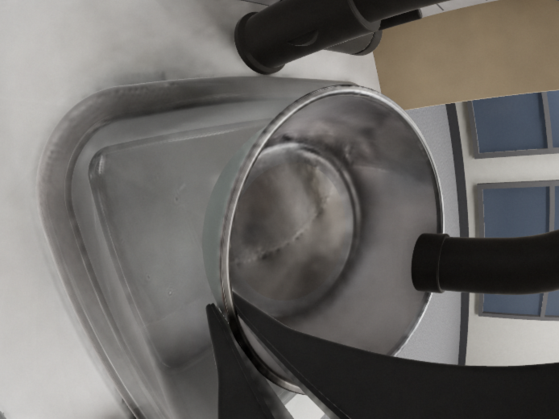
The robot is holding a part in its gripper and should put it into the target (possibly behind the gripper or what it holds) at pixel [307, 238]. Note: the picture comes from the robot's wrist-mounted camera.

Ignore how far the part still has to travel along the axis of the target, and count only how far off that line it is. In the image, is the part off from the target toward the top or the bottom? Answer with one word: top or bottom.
top
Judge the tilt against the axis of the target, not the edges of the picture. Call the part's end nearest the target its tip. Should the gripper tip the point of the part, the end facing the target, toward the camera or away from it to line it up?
Toward the camera
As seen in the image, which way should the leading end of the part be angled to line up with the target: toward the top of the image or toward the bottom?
bottom
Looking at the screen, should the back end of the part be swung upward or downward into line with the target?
upward
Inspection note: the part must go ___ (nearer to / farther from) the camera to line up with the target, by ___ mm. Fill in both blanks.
Farther from, 24.1 mm
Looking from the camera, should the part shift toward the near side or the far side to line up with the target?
Far side
